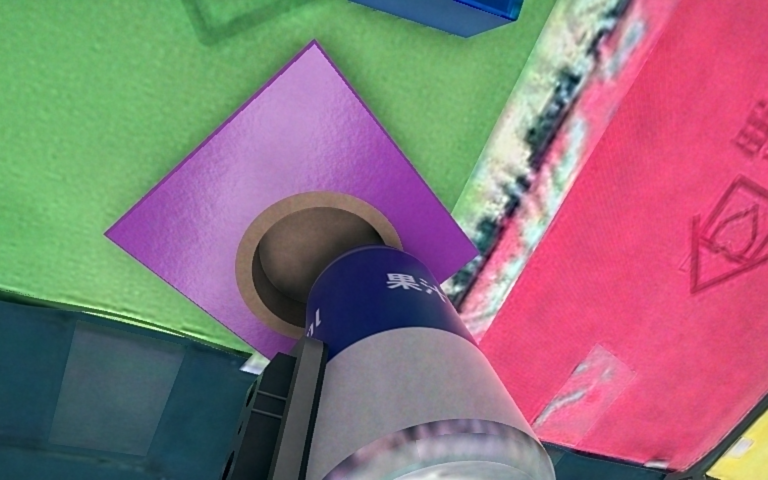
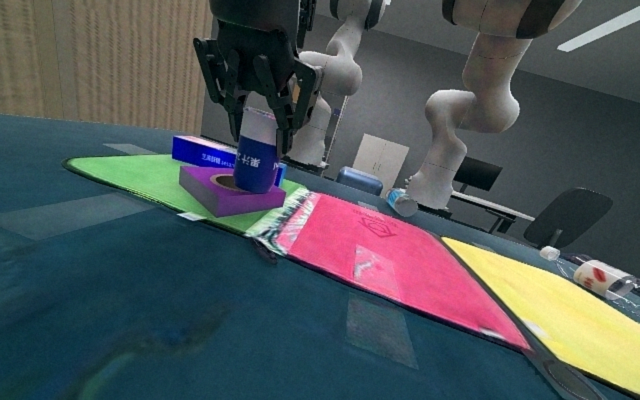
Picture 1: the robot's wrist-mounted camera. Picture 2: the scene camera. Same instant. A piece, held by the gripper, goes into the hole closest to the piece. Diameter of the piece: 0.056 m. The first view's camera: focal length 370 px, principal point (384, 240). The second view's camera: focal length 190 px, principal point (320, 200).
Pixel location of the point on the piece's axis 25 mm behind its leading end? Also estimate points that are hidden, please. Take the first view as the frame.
(380, 327)

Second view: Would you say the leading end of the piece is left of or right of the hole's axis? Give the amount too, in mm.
19.8 mm right

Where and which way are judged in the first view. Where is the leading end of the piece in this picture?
(371, 294)

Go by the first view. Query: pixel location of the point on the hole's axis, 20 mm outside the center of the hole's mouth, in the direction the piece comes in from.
(323, 296)

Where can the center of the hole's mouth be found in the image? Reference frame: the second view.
(238, 182)

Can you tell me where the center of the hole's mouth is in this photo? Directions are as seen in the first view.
(323, 272)

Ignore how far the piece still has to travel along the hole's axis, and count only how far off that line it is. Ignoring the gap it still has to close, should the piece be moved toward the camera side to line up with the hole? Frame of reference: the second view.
No

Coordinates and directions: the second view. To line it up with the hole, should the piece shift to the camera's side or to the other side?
the other side

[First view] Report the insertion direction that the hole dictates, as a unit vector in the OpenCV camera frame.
[-0.16, -0.37, 0.91]

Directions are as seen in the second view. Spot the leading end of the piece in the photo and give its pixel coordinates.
(252, 186)

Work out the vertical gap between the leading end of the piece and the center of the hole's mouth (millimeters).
2.3

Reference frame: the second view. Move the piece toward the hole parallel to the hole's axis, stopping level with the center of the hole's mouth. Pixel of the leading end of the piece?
(252, 188)

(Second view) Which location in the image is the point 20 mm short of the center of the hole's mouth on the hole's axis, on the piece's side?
(240, 169)

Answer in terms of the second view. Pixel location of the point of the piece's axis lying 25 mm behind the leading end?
(256, 169)

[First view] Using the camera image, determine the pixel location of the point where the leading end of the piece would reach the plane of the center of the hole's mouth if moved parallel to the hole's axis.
(370, 292)
